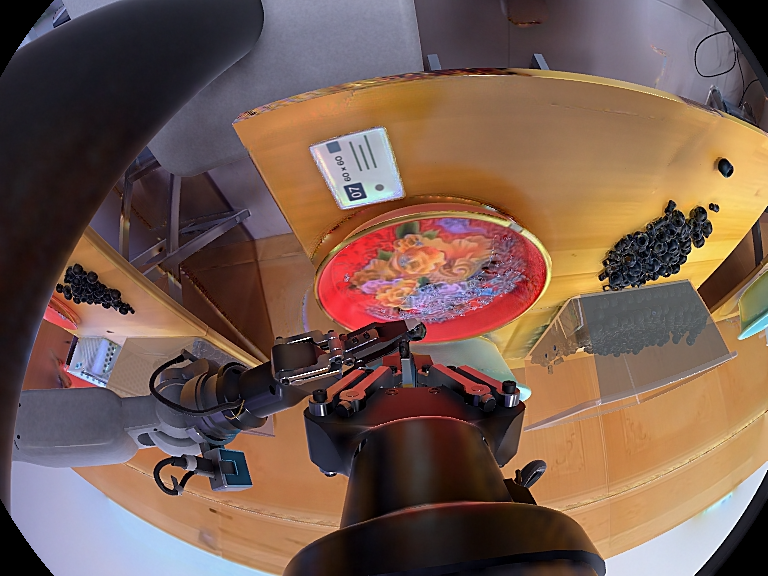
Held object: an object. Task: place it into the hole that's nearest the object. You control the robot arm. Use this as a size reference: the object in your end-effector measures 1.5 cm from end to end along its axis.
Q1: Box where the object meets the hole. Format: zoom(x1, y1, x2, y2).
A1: zoom(350, 280, 450, 380)
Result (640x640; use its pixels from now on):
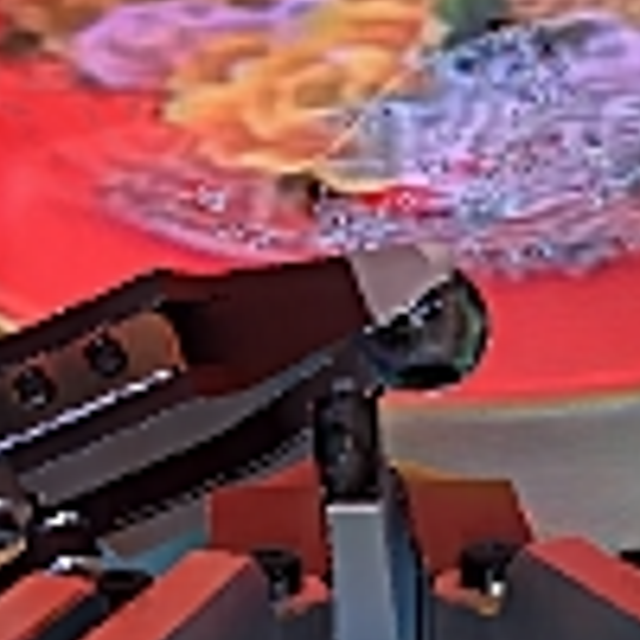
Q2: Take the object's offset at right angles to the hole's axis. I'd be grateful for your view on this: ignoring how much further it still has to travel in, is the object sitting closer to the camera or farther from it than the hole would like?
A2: closer
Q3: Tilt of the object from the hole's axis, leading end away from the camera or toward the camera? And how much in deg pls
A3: 12.5 degrees toward
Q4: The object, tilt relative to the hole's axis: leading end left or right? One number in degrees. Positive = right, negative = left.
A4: 0.0
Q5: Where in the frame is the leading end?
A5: (344, 381)
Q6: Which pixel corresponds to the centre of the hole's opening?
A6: (425, 376)
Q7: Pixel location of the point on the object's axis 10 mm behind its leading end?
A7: (347, 463)
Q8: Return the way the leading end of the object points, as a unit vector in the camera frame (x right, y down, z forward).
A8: [-0.03, -0.94, 0.33]
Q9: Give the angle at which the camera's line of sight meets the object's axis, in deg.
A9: 80.6
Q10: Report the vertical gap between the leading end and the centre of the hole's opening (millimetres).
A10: 7.1
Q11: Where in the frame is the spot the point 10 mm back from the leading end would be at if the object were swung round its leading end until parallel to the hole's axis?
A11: (347, 459)
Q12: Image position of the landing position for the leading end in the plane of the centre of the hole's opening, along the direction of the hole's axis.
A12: (342, 327)
